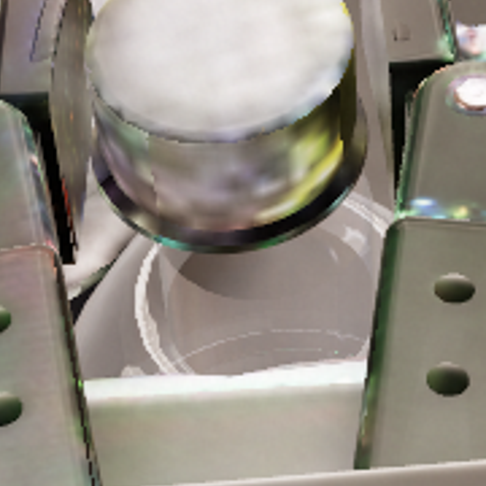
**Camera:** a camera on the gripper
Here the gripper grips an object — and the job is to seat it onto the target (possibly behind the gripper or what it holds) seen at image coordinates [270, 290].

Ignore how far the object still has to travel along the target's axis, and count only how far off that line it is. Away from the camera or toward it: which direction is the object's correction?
Toward the camera.
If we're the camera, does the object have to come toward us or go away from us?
toward us
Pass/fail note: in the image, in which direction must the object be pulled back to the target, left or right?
Right
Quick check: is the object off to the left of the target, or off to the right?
It's off to the left.
